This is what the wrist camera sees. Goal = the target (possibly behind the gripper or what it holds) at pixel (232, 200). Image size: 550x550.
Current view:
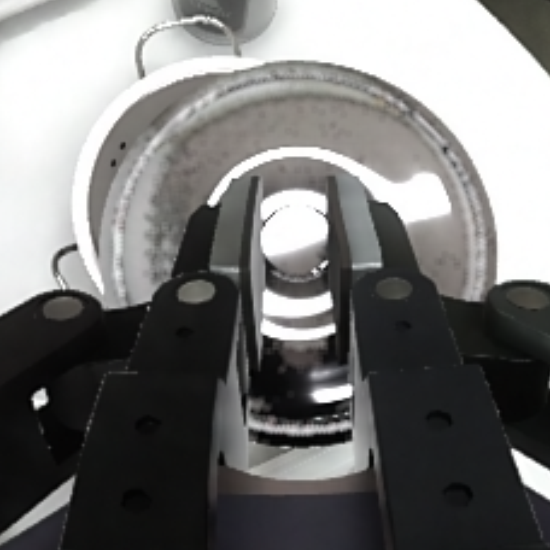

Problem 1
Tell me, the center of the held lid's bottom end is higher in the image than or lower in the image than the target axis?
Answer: lower
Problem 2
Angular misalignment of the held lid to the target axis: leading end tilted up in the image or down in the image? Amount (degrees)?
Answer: up, 4°
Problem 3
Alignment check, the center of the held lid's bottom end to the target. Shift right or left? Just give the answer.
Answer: left
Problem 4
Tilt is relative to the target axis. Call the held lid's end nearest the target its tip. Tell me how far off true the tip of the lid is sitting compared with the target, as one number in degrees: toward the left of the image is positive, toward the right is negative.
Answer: -10°
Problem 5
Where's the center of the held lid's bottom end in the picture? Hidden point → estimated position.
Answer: (298, 249)
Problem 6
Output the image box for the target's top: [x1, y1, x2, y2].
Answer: [73, 57, 387, 362]
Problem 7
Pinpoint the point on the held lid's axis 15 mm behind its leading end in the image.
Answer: (297, 242)
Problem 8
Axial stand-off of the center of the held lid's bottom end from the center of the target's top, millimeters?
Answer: Can't tell exactly when looking along the axis: roughly 35 to 55 mm. A side view would settle it.
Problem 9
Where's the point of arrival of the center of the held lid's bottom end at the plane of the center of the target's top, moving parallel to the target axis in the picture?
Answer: (274, 268)
